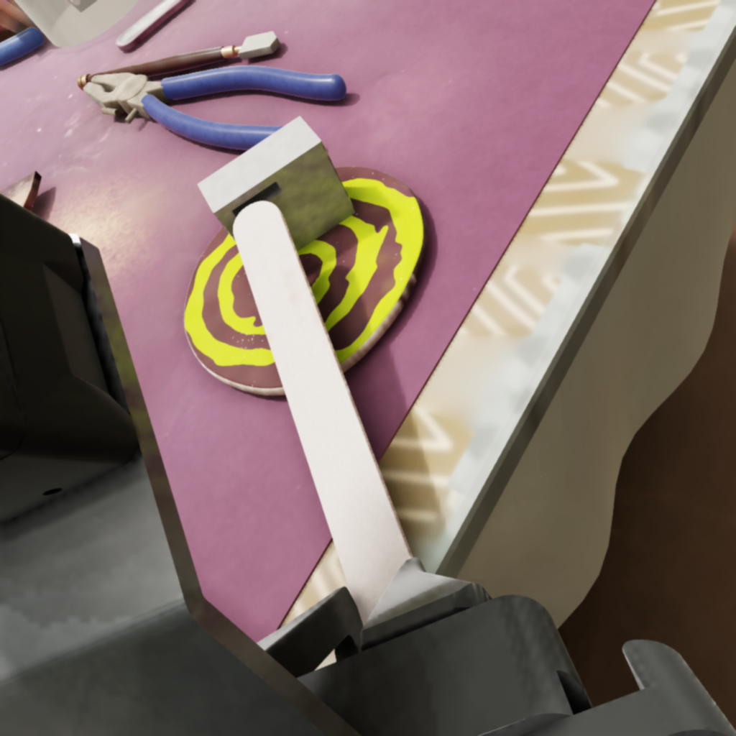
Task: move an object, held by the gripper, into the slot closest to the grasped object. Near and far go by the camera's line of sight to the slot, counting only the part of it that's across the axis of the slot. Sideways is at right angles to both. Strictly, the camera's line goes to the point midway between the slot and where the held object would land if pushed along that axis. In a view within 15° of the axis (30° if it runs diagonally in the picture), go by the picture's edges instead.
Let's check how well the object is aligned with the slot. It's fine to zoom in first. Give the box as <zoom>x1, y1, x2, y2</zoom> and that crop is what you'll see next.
<zoom>140, 130, 360, 350</zoom>
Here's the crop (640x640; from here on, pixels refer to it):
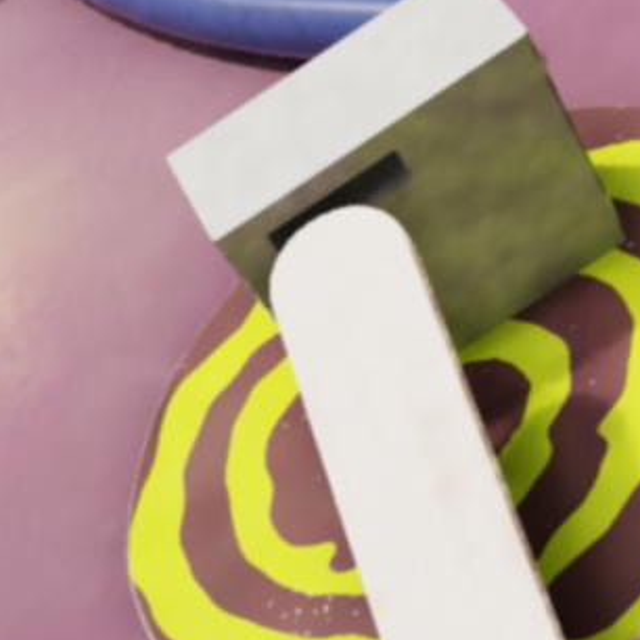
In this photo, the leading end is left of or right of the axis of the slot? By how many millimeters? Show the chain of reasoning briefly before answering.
Leading end at (325, 223), slot at (340, 207)
Gap along the axis ≈ 4.2 mm
Pushed straight in, it lands at (315, 207)
Its miss has a component of 20.9 px left
Scale that way ≈ 7.59 px/mm
Offset = 20.9 / 7.59 = 2.8 mm
Final answer: 2.8 mm left
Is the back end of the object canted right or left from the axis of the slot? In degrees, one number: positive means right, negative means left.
-10
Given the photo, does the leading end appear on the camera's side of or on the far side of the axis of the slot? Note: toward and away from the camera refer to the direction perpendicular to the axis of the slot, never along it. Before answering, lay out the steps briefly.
Leading end at (325, 223), slot at (340, 207)
Gap along the axis ≈ 4.2 mm
Pushed straight in, it lands at (315, 207)
Its miss has a component of 13.7 px towards the camera
Scale that way ≈ 6.5 px/mm
Offset = 13.7 / 6.5 = 2.1 mm
Final answer: camera's side
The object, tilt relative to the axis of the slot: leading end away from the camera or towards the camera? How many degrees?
11° towards
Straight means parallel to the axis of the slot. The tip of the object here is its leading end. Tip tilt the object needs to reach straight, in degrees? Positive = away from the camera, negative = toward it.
+11°
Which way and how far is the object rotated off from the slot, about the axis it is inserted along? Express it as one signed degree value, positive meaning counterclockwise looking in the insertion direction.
+2°
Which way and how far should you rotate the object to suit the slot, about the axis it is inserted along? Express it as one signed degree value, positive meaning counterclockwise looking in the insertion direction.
-2°
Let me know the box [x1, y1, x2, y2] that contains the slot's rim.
[263, 148, 415, 265]
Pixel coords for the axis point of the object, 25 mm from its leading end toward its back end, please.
(377, 371)
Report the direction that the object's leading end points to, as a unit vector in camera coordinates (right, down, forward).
[-0.34, -0.84, 0.42]
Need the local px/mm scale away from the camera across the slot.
6.5
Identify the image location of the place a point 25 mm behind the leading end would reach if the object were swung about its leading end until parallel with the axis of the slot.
(394, 331)
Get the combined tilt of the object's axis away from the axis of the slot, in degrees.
15
